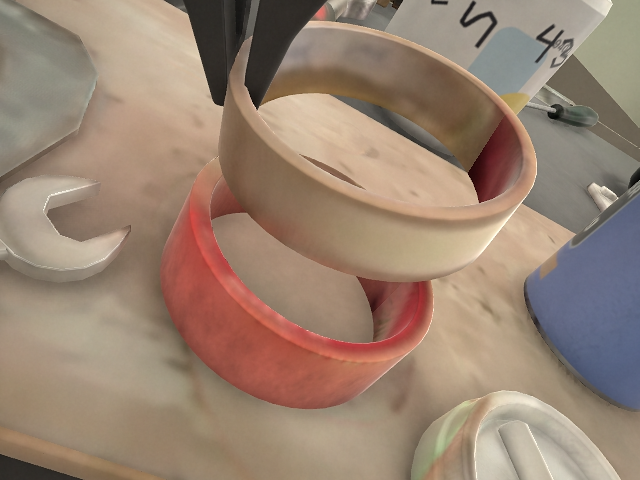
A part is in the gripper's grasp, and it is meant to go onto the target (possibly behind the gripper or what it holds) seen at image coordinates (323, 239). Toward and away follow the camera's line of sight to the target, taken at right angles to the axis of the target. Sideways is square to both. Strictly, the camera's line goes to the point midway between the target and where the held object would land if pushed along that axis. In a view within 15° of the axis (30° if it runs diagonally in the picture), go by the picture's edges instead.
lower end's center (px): (361, 168)
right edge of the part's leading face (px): (490, 237)
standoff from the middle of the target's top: 16 mm
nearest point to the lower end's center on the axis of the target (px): (353, 200)
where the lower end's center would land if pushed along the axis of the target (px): (334, 205)
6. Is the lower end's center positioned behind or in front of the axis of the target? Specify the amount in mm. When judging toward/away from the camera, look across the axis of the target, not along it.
18 mm behind
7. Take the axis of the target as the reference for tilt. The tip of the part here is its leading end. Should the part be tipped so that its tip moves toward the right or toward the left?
Its tip should move toward the left.
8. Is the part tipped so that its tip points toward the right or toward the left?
Its tip points toward the right.
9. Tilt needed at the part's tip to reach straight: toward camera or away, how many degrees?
Toward, 10°
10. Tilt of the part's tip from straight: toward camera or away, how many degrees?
Away, 10°
